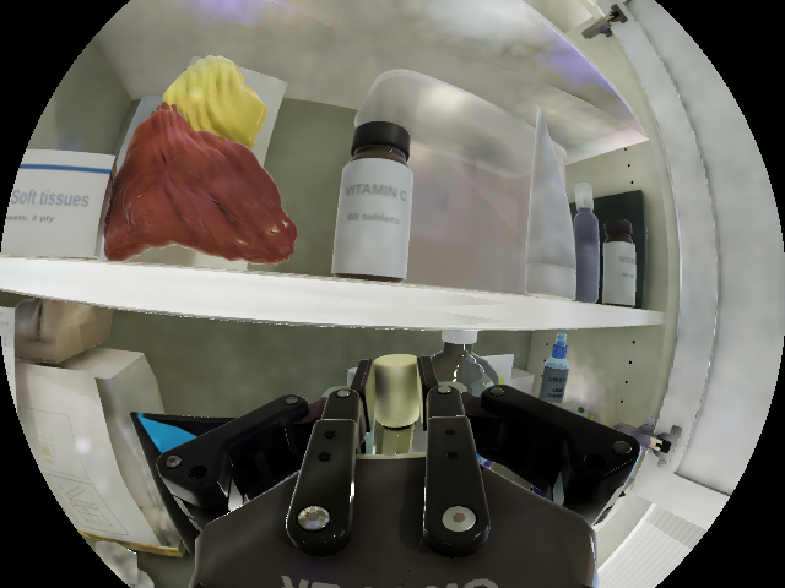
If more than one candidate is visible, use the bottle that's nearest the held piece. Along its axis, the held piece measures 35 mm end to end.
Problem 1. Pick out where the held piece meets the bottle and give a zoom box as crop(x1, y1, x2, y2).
crop(330, 330, 460, 460)
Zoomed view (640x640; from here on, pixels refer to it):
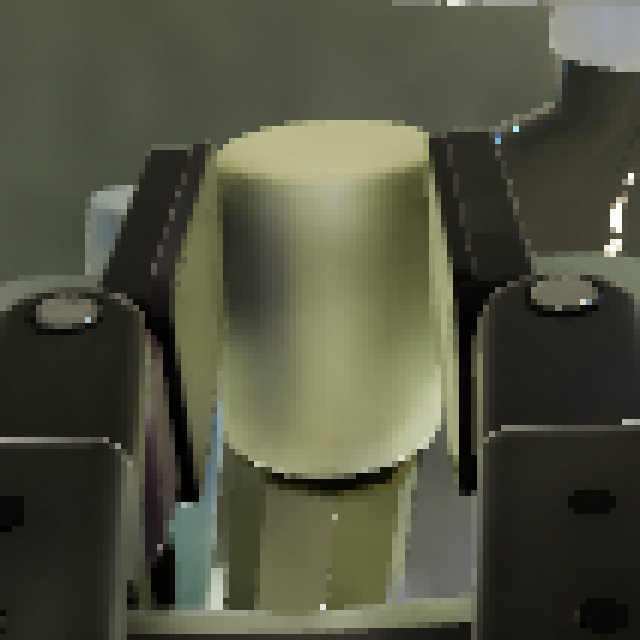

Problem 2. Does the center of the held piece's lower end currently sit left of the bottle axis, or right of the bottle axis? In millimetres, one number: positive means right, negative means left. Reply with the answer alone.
0

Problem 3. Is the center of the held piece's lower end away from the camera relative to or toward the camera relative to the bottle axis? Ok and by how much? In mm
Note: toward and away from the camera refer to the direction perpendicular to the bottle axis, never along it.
2 mm away

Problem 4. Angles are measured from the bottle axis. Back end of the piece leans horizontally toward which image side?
Left
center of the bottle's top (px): (326, 456)
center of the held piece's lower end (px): (332, 428)
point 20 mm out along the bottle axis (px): (342, 299)
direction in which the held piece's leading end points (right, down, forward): [0.04, 1.00, 0.04]
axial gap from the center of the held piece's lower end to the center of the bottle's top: 3 mm
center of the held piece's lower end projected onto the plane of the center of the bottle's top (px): (330, 448)
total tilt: 7°
